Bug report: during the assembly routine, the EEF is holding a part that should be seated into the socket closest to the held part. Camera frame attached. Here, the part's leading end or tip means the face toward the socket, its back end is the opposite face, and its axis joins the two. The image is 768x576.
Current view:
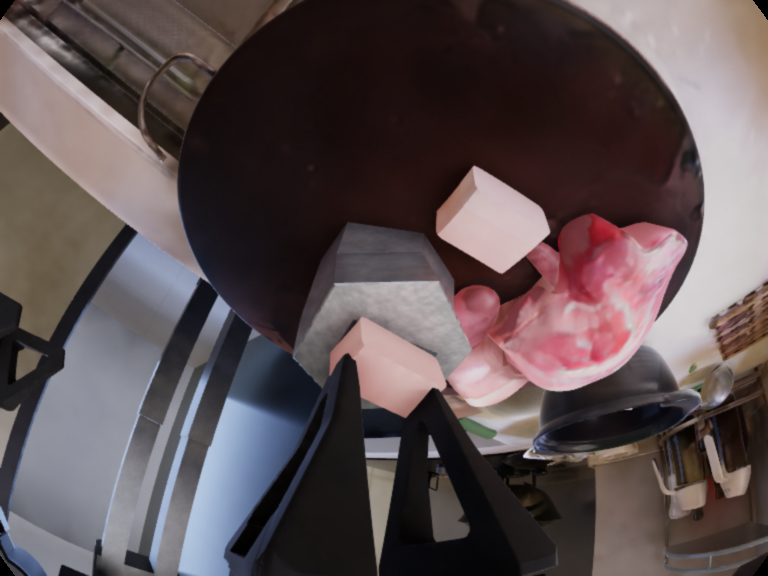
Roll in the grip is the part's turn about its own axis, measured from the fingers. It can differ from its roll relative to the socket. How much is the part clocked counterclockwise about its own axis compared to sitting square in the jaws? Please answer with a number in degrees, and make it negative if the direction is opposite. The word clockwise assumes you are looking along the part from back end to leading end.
-10

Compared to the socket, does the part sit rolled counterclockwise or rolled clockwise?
Clockwise

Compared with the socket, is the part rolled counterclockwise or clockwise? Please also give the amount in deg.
8° clockwise

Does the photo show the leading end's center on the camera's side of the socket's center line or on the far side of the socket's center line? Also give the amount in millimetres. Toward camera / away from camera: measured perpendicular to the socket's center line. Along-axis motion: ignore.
3 mm to the camera's side

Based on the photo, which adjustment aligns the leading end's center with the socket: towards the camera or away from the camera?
Away
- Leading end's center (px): (385, 353)
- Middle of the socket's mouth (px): (385, 355)
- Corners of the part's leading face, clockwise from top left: (363, 312), (435, 357), (403, 387), (331, 349)
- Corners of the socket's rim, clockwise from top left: (355, 316), (438, 353), (410, 387), (329, 356)
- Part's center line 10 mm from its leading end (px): (388, 370)
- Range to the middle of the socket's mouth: 13.3 cm
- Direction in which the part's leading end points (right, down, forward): [-0.11, -0.46, 0.88]
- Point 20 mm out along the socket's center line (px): (390, 389)
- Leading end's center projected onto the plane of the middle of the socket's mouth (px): (384, 350)
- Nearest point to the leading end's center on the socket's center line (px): (385, 358)
